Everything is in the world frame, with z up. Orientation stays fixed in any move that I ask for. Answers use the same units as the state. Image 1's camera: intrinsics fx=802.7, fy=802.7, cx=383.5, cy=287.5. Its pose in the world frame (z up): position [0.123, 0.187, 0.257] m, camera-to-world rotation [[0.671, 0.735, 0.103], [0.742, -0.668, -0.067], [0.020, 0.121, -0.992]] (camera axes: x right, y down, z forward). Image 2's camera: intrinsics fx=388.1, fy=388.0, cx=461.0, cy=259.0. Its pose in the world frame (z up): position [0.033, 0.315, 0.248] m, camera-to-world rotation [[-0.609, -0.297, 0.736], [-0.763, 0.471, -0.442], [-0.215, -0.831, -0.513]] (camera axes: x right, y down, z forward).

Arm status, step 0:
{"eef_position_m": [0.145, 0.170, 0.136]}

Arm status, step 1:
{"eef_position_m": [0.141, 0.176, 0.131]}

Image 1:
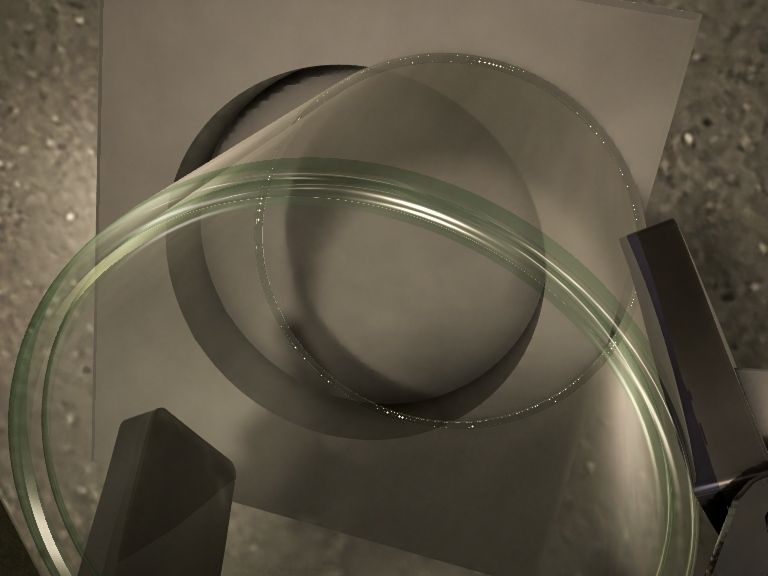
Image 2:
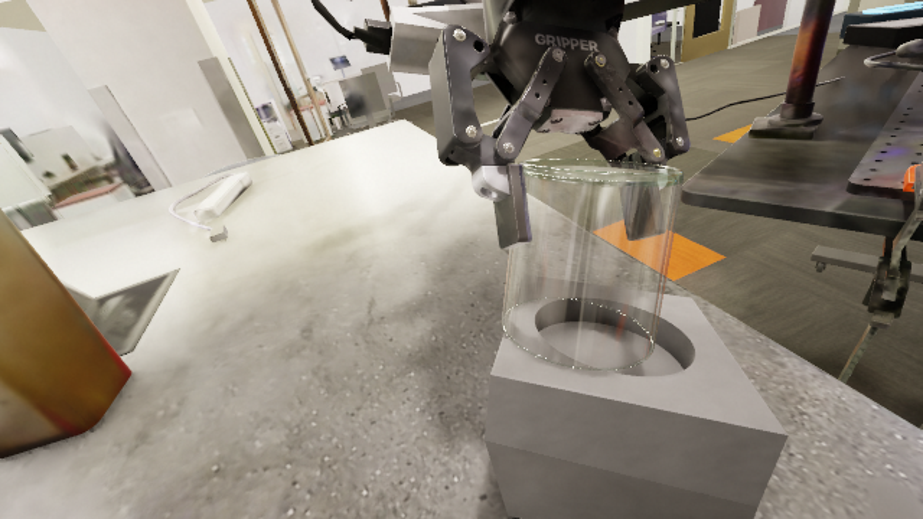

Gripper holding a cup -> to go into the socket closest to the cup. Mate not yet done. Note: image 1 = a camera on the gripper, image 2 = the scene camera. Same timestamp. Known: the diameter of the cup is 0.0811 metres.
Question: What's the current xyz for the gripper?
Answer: [0.141, 0.176, 0.131]
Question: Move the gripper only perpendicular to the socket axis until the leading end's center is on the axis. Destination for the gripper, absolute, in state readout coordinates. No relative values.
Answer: [0.130, 0.158, 0.125]
